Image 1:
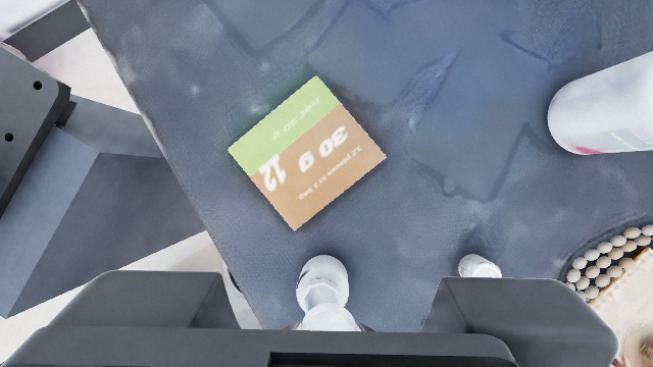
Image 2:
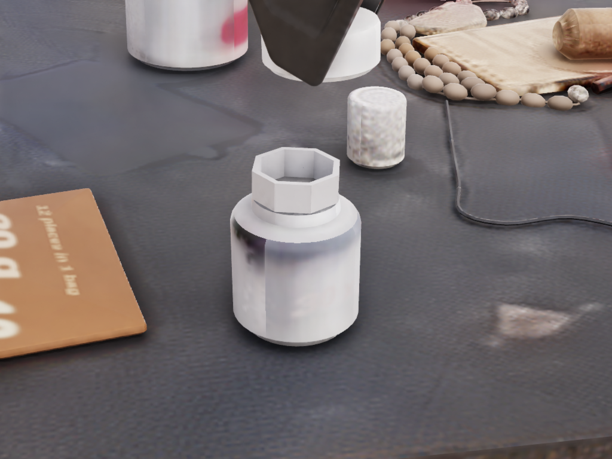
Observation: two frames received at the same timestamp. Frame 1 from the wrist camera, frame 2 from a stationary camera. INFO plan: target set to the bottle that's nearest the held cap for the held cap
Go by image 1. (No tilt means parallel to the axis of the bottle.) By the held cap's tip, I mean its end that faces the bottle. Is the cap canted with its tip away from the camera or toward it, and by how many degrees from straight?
Tip away from the camera, 2°

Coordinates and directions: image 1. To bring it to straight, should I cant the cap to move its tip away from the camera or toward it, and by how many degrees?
Tip toward the camera, 2°

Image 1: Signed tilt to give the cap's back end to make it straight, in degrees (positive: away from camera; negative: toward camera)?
+2°

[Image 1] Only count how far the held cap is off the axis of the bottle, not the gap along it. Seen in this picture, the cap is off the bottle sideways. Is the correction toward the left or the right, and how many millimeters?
Toward the left, 4.9 mm

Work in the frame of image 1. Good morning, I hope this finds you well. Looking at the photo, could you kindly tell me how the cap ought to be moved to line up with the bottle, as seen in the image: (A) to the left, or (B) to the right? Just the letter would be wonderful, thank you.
A

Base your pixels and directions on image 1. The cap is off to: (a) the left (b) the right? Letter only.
b

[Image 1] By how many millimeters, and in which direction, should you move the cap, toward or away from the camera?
3.7 mm toward the camera

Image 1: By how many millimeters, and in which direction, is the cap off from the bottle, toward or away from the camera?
3.7 mm away from the camera

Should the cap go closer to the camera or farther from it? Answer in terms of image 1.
Closer
